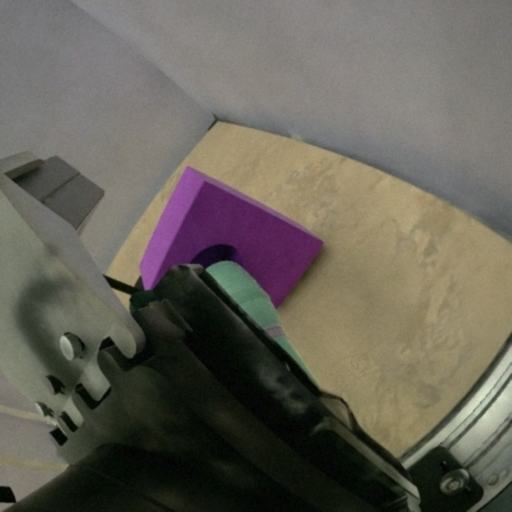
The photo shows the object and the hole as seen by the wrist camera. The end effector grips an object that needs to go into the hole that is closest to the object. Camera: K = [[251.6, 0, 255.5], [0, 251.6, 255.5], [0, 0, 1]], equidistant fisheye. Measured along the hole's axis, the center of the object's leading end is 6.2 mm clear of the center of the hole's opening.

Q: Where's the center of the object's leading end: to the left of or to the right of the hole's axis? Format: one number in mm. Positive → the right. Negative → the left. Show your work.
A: Leading end at (217, 276), hole at (215, 271)
Gap along the axis ≈ 6.2 mm
Pushed straight in, it lands at (214, 271)
Its miss has a component of 1.2 px to the left
Scale that way ≈ 1.29 px/mm
Offset = 1.2 / 1.29 = 0.9 mm
So: -0.9
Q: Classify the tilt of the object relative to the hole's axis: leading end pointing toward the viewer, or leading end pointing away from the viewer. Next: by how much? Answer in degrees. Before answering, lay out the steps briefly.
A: If it were straight, the object would be seen about 45° from end-on
It's seen about 53° from end-on
Its tail end leans 53 - 45 = 8° away from the viewer, so its leading end points toward the viewer
So: 8 degrees toward
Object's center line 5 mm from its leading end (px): (220, 281)
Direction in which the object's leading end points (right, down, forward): [-0.49, -0.65, 0.59]
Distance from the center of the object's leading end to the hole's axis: 0.9 mm
